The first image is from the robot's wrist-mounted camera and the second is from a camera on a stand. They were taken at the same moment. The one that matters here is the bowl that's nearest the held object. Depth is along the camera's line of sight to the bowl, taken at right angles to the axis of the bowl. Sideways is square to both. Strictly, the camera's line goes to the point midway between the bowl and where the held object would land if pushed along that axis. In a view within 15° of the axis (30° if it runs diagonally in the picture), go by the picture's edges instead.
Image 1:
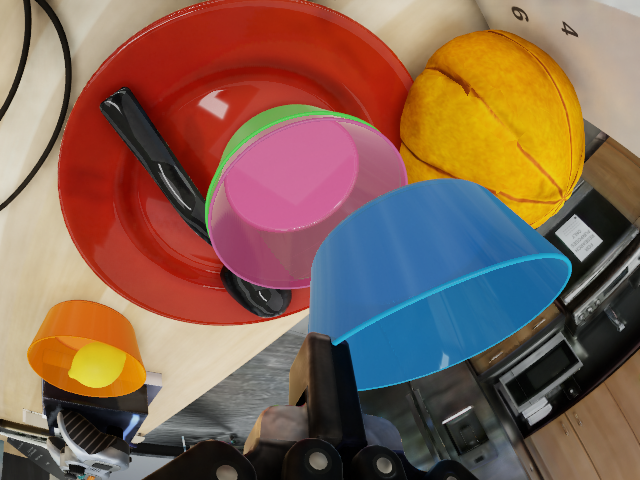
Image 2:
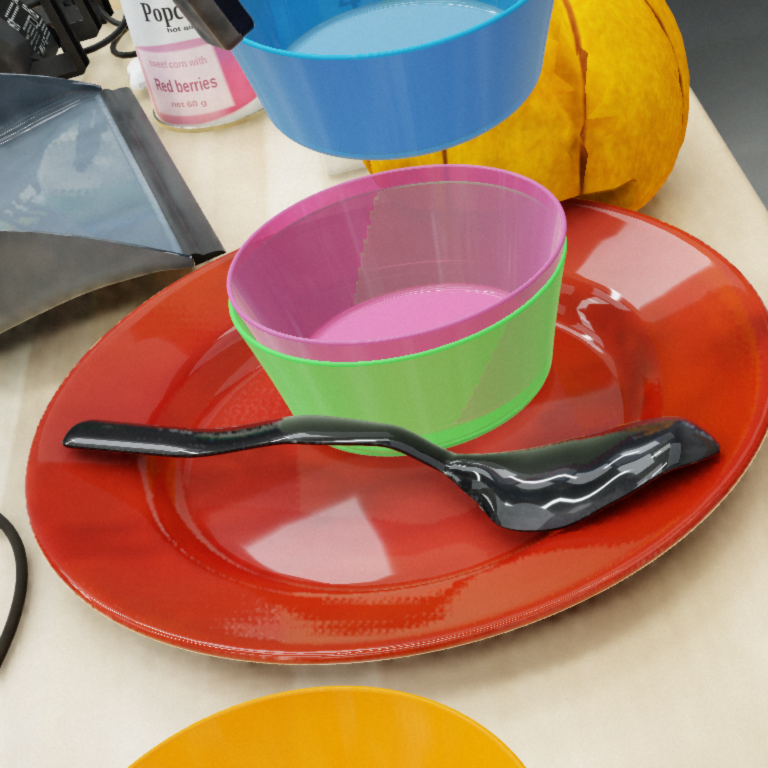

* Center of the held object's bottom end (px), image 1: [408, 251]
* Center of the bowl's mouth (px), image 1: [315, 217]
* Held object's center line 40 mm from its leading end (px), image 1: [440, 325]
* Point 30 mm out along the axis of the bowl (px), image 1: [333, 253]
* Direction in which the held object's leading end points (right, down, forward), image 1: [-0.21, -0.77, 0.61]
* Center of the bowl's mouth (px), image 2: [394, 247]
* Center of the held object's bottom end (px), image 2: [402, 79]
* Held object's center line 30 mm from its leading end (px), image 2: [389, 3]
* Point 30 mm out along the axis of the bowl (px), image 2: [377, 171]
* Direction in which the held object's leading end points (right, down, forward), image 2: [0.15, 0.70, 0.69]
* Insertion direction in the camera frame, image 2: [0.20, 0.80, 0.56]
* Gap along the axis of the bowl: 47.4 mm
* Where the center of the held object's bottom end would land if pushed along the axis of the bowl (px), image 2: [428, 199]
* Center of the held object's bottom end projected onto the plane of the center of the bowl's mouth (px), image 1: [368, 195]

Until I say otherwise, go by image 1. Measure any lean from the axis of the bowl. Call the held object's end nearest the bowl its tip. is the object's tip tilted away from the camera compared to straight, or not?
no

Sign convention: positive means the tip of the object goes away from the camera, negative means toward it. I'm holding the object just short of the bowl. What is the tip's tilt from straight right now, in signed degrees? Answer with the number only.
-4.3

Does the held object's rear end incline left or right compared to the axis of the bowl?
Left

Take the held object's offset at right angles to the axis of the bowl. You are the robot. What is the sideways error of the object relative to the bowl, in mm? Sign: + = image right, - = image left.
+32.0 mm

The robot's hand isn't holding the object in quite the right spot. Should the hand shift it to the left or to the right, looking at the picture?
It should shift it to the left.
